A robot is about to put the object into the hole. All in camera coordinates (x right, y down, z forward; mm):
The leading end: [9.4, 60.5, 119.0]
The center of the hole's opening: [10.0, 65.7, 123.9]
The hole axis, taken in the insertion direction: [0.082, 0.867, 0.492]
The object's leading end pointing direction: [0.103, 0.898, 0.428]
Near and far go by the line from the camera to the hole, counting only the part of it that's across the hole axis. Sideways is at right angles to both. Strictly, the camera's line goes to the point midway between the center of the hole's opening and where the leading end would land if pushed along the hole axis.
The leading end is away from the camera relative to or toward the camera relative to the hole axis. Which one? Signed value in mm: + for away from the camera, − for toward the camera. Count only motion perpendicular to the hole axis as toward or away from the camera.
-1.7
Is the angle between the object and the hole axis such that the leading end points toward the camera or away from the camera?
toward
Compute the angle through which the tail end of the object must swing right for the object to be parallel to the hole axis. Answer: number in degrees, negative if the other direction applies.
1
